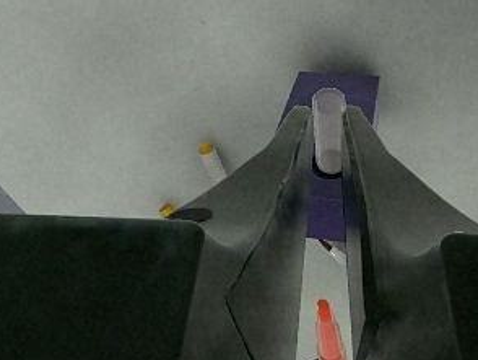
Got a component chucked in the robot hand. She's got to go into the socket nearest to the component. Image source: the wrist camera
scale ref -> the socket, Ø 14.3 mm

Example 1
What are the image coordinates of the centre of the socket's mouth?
(331, 163)
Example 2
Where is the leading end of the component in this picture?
(331, 160)
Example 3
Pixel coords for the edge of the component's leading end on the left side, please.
(316, 160)
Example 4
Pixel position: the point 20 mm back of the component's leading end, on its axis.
(329, 128)
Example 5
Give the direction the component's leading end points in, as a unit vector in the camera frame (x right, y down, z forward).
[0.07, 0.62, 0.78]
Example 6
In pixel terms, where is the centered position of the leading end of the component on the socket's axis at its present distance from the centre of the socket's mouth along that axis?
(331, 159)
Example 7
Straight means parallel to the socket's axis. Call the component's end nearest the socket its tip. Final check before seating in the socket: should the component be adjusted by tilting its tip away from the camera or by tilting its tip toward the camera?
It should be adjusted by tilting its tip 19.3° toward the camera.
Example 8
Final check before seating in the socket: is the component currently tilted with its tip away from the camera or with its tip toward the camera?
It is tilted with its tip 19.3° away from the camera.
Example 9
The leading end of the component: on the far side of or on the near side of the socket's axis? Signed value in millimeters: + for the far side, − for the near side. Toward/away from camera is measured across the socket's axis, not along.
0.0
